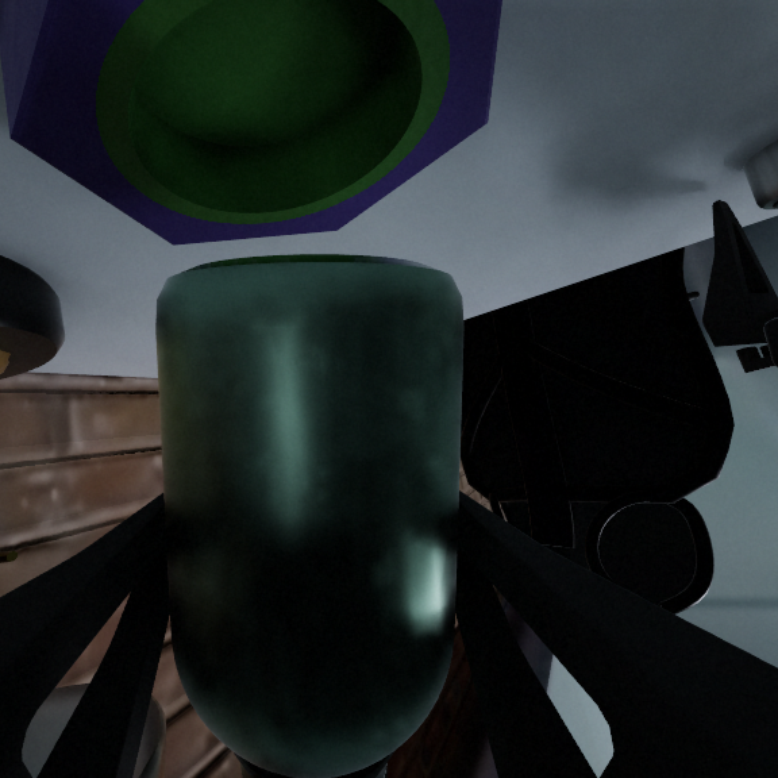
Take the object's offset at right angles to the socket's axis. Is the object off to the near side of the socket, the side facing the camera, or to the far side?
near

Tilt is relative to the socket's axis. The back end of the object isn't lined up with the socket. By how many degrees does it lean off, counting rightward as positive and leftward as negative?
-12.2°

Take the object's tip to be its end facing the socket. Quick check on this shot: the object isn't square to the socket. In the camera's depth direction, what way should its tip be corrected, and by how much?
Away from the camera, 14.9°
